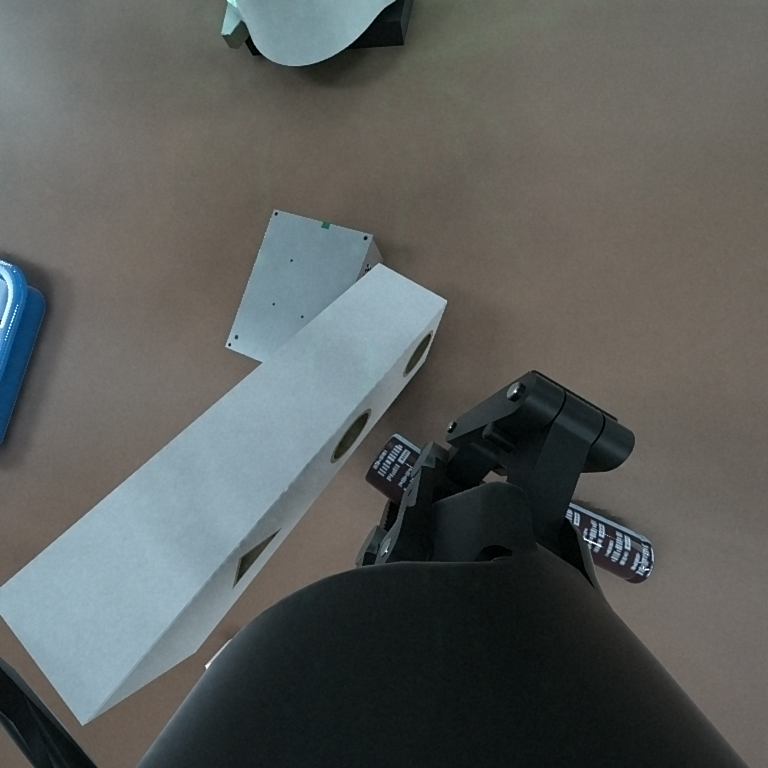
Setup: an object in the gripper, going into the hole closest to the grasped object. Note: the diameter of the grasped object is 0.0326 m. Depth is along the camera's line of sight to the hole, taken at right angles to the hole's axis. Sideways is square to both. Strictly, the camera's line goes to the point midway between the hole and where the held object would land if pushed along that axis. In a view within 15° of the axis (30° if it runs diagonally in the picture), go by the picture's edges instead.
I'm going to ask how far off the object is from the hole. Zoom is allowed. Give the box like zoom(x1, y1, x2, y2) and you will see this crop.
zoom(300, 380, 420, 500)
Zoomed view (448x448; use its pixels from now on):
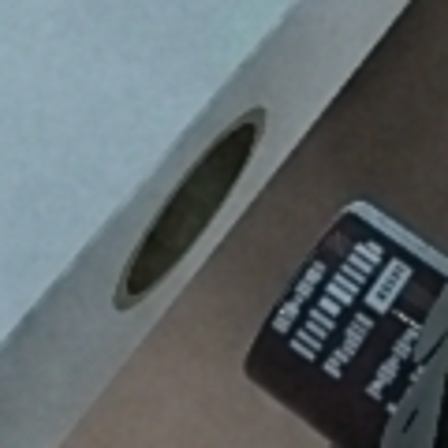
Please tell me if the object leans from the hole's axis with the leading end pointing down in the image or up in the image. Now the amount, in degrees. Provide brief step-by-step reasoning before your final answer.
Leading end at [299, 284]
20 mm back along its center line: [406, 360]
If it were straight, that would be at [405, 361]
The difference has a component of 0.9 px up in the image
At about 6.68 px/mm, that's 0.9 / 6.68 = 0.1 mm
Its rear end leans asin(0.1 / 20) = 0° that way
Final answer: 0 degrees
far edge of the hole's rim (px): [210, 219]
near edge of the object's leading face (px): [290, 276]
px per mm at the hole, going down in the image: 6.2
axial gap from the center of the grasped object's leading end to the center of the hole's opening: 21.6 mm
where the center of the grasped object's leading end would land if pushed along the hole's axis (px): [191, 204]
